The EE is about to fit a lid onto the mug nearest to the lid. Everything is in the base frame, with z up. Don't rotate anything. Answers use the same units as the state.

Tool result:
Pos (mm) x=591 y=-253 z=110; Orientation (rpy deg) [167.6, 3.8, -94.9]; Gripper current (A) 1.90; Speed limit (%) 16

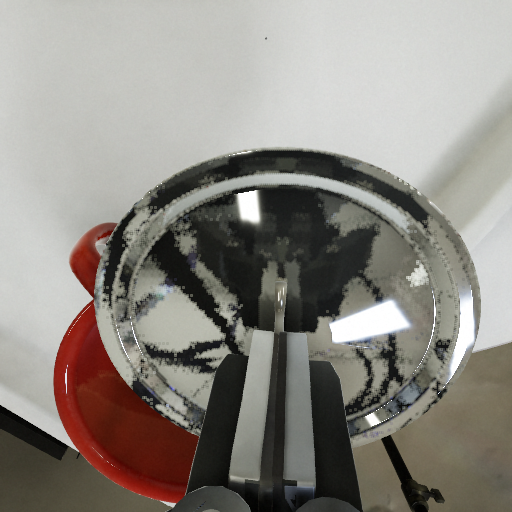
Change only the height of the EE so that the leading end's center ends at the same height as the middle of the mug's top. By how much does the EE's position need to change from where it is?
x=0 y=0 z=-12

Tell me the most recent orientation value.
[167.6, 3.8, -94.9]
